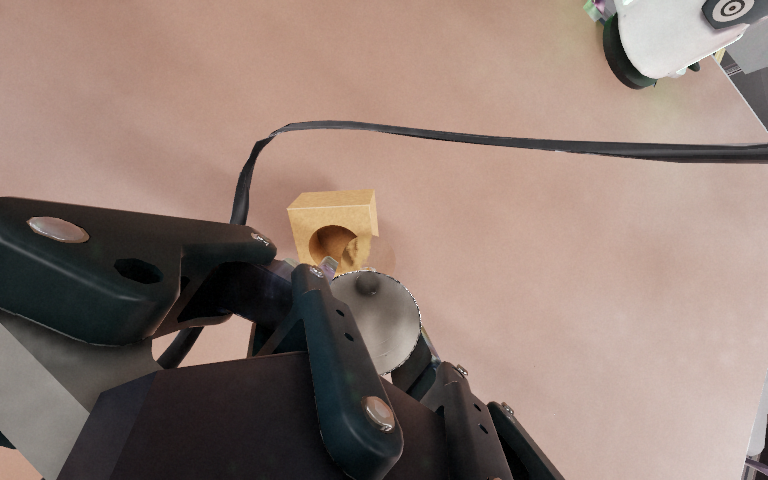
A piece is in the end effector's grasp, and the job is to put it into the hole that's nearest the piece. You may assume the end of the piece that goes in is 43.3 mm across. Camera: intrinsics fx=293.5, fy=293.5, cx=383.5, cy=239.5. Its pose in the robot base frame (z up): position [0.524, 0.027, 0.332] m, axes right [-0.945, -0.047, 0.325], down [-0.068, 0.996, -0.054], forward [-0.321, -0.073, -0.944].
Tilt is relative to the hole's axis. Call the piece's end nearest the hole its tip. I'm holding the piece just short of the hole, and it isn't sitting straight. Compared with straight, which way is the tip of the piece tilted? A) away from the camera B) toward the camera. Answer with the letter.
A
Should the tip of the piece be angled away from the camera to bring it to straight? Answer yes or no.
no
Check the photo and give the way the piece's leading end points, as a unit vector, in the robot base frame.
[-0.27, -0.23, -0.93]
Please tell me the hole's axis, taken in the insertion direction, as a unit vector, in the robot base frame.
[-0.31, -0.53, -0.79]
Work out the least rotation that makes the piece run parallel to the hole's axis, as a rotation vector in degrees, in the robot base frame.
[-18, 4, 4]
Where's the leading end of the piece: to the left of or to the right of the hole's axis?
right
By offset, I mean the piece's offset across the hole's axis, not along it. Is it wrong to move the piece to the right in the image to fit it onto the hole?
Yes
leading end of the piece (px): x=368, y=261
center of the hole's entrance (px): x=335, y=249
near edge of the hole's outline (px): x=342, y=226
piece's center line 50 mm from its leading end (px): x=367, y=279
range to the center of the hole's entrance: 24.4 cm
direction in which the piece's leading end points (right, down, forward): [-0.04, -0.16, 0.99]
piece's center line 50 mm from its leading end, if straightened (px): x=360, y=302
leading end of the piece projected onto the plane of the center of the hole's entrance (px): x=369, y=255
